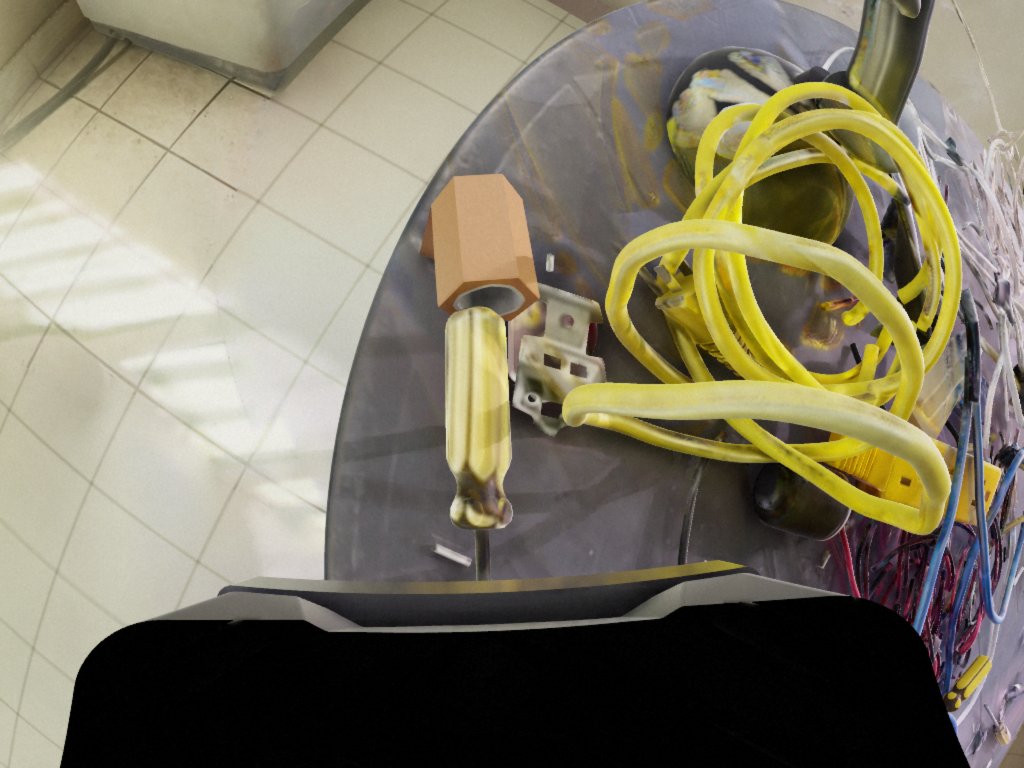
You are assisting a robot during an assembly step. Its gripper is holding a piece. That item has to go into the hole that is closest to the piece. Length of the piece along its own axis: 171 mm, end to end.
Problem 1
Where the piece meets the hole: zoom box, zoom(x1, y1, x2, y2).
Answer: zoom(290, 180, 600, 490)
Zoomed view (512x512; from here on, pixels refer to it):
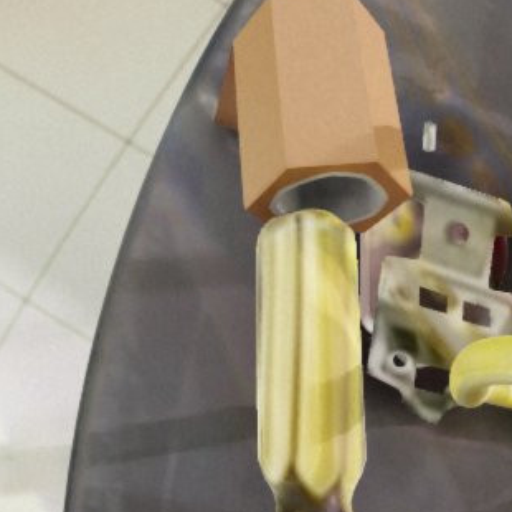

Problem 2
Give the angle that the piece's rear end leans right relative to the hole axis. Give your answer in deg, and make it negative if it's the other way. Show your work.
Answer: Leading end at (305, 218)
30 mm back along its center line: (309, 373)
If it were straight, that would be at (323, 371)
The difference has a component of 13.5 px left
At about 5.76 px/mm, that's 13.5 / 5.76 = 2.3 mm
Its rear end leans asin(2.3 / 30) = 4° that way, so its leading end points right
Answer: -4

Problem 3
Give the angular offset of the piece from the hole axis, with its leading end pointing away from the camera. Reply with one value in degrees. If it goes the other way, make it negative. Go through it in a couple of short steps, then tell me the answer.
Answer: If it were straight, the piece would be seen about 62° from end-on
It's seen about 63° from end-on
Its rear end leans 63 - 62 = 1° away from the camera, so its leading end points towards the camera
Answer: -1
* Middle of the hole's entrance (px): (329, 202)
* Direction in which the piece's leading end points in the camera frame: [-0.05, -0.95, 0.32]
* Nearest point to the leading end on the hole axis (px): (331, 216)
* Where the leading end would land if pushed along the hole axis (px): (304, 204)
